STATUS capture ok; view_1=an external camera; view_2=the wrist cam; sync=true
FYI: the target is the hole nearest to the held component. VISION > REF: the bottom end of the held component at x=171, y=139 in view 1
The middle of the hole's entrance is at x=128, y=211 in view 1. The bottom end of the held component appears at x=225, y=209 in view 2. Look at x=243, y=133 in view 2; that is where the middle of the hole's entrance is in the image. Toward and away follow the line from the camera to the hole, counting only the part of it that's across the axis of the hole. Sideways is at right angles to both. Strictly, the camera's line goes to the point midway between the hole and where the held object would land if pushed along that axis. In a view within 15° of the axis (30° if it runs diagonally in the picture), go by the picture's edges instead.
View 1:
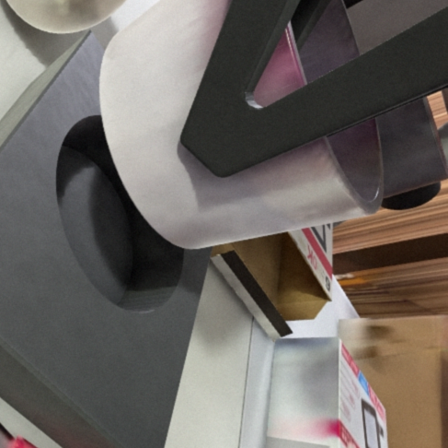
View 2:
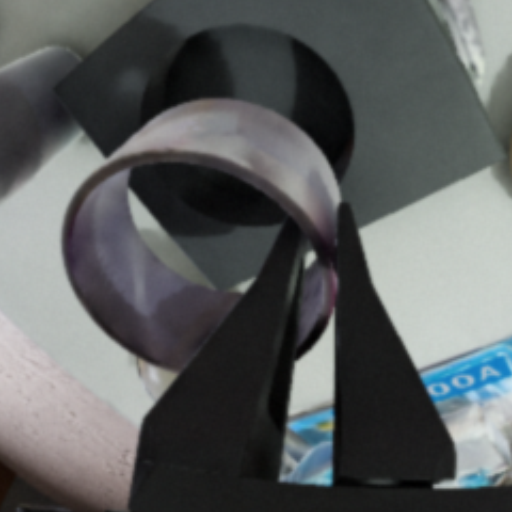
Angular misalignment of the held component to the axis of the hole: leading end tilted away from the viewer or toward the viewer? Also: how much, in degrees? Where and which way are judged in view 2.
2° away
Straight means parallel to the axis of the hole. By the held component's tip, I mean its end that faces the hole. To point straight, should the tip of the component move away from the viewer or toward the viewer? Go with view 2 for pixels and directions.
toward
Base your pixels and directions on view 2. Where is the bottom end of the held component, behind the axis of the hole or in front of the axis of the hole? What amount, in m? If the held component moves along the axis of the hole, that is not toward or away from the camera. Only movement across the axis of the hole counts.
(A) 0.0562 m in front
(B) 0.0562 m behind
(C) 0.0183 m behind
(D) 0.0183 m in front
C
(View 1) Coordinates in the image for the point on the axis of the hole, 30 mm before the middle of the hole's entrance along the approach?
x=208, y=183
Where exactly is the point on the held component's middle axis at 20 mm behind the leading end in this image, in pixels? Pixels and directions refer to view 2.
x=211, y=240
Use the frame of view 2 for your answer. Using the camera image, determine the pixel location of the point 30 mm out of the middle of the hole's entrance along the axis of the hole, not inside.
x=223, y=169
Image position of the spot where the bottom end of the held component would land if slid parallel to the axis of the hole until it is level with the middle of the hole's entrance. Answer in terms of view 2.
x=238, y=179
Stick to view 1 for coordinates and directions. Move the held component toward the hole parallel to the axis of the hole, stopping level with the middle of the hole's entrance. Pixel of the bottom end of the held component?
x=117, y=165
